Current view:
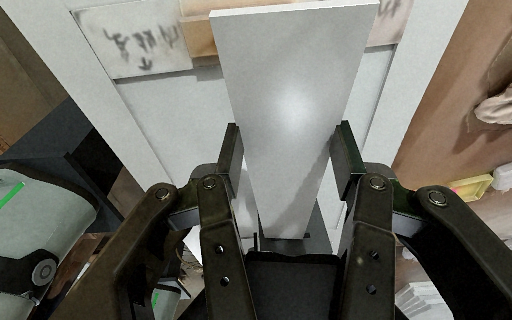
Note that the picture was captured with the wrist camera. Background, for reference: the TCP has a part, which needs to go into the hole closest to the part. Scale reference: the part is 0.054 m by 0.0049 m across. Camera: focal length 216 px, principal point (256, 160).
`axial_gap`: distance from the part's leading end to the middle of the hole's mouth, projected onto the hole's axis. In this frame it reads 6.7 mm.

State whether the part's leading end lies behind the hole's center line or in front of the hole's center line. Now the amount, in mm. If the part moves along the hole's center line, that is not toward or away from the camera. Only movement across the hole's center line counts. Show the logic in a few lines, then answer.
Leading end at (283, 236), hole at (290, 236)
Gap along the axis ≈ 6.7 mm
Pushed straight in, it lands at (283, 238)
Its miss has a component of 2.2 px toward the viewer
Scale that way ≈ 0.66 px/mm
Offset = 2.2 / 0.66 = 3.3 mm
Final answer: in front, 3.3 mm
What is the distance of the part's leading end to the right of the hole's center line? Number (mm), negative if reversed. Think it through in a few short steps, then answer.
Leading end at (283, 236), hole at (290, 236)
Gap along the axis ≈ 6.7 mm
Pushed straight in, it lands at (283, 238)
Its miss has a component of 6.7 px to the left
Scale that way ≈ 0.69 px/mm
Offset = 6.7 / 0.69 = 9.7 mm
Final answer: -9.7
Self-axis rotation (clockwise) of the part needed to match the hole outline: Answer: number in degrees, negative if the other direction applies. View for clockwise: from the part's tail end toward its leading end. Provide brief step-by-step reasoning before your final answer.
Across its leading end, its midline runs from (264, 236) to (302, 237)
Matched to the hole, that would run from (264, 238) to (302, 234)
So it's rolled about 8° clockwise
Final answer: -8
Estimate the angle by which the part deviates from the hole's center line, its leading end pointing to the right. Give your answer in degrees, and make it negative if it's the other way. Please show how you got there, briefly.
Leading end at (283, 236)
50 mm back along its center line: (283, 226)
If it were straight, that would be at (283, 218)
The difference has a component of 0.9 px to the right
At about 0.8 px/mm, that's 0.9 / 0.8 = 1.1 mm
Its tail end leans asin(1.1 / 50) = 1° that way, so its leading end points to the left
Final answer: -1
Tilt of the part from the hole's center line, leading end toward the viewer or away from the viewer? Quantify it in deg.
away, 11°
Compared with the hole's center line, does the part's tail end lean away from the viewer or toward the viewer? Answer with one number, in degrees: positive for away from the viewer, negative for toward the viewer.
-11
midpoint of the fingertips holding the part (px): (286, 131)
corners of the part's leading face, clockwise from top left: (264, 234), (302, 235), (302, 239), (264, 237)
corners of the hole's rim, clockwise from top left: (270, 236), (309, 232), (310, 237), (271, 241)
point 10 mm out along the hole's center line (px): (290, 233)
